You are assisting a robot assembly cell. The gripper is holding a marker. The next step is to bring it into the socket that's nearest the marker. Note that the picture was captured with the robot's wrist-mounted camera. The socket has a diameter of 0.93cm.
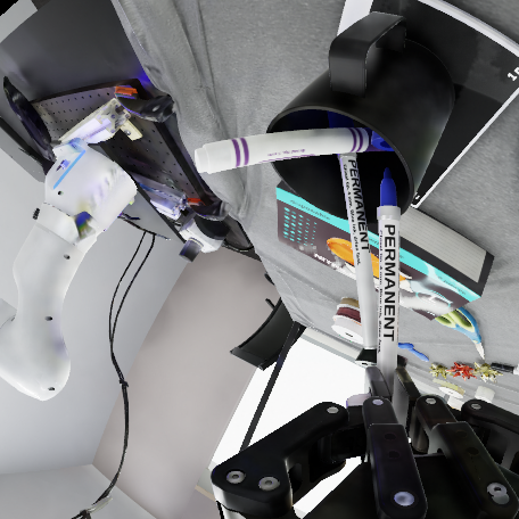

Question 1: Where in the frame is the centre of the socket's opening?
(389, 144)

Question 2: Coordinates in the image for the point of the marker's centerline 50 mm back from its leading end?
(389, 260)

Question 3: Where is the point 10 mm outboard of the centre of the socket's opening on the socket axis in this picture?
(388, 160)

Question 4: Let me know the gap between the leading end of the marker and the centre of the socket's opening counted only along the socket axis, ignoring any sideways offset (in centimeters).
1.51 cm

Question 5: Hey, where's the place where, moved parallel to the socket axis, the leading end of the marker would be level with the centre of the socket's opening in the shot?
(388, 142)

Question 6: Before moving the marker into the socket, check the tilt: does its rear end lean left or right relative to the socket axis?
Right

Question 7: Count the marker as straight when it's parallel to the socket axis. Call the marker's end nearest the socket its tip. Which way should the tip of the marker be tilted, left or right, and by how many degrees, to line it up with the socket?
Right, 6 degrees

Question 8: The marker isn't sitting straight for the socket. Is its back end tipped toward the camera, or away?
Toward

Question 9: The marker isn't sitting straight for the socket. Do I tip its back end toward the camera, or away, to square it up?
Away

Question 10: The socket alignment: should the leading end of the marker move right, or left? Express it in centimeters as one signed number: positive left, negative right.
-0.03

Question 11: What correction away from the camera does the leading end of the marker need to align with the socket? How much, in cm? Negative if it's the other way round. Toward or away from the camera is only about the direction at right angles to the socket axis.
+0.24
